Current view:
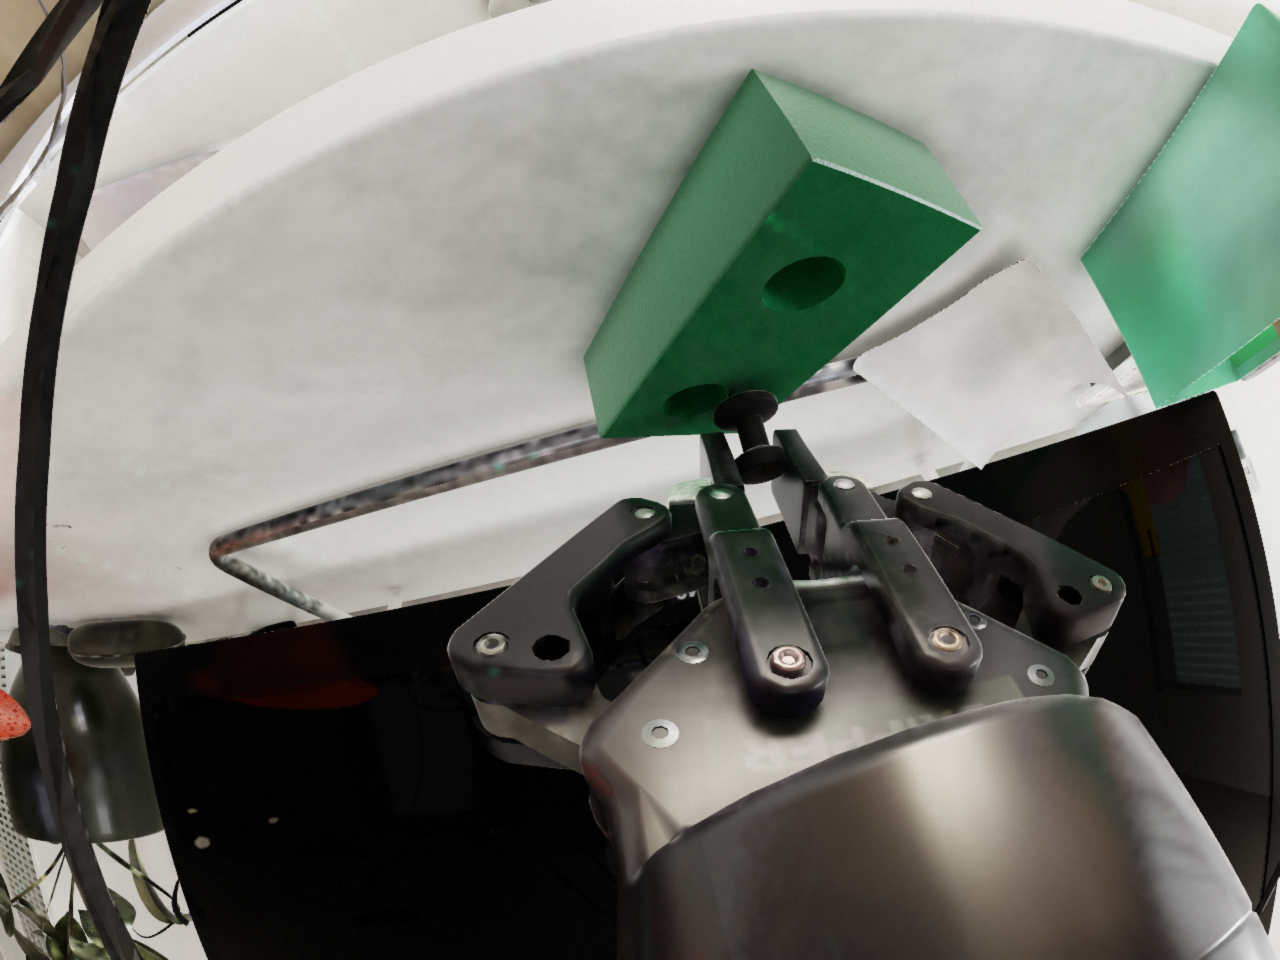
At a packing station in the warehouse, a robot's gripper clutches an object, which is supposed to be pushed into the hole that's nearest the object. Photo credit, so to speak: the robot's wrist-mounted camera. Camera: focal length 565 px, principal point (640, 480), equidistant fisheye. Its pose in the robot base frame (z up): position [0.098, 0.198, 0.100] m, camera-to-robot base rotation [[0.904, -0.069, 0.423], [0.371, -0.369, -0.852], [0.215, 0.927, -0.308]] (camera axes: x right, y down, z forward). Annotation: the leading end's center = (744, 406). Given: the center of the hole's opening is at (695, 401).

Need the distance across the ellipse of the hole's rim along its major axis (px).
69
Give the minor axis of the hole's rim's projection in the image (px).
28
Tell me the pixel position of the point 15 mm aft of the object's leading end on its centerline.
(757, 451)
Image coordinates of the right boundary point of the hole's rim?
(728, 391)
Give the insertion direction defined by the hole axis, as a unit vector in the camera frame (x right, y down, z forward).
[-0.21, -0.93, 0.31]
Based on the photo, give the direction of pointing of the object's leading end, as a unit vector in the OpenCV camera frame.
[-0.18, -0.91, 0.37]
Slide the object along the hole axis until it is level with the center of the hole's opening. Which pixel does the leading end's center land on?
(739, 392)
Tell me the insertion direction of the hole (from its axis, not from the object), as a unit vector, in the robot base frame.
[0.00, 0.00, -1.00]
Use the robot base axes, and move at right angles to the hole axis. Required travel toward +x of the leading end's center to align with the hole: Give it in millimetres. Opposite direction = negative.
-12.5
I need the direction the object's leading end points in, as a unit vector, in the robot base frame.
[0.06, -0.05, -1.00]
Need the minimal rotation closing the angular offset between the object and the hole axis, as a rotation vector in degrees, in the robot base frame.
[3, 3, 0]
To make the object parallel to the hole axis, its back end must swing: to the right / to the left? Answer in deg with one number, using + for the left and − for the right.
-1
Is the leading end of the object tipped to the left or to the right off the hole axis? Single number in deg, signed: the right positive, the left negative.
1
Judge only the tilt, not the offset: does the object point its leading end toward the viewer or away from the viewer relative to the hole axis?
Away
